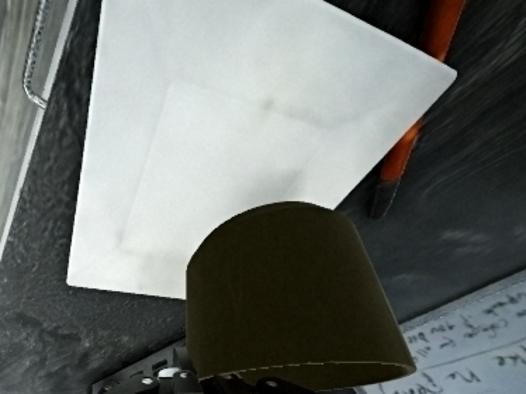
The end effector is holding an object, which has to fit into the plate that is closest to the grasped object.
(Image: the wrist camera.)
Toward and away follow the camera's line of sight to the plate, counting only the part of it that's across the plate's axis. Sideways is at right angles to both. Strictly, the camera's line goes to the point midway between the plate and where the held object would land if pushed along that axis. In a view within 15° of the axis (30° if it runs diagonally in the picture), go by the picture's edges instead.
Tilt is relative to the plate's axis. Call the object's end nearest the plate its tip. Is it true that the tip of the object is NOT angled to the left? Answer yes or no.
yes
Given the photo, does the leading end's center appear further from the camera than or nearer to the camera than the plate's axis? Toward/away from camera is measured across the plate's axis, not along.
Further
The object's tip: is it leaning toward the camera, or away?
toward
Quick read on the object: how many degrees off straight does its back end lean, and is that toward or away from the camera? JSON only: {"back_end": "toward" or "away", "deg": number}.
{"back_end": "away", "deg": 8}
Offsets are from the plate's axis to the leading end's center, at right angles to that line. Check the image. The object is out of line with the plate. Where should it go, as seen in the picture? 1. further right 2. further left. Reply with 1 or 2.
2
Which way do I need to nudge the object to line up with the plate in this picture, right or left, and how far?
Left, 9 mm
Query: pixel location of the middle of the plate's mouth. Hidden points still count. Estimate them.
[217, 202]
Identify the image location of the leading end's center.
[258, 247]
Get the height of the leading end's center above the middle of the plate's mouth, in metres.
0.028
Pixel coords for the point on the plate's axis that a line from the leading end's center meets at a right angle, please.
[229, 227]
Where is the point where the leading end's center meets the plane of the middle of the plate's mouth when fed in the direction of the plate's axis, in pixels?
[244, 222]
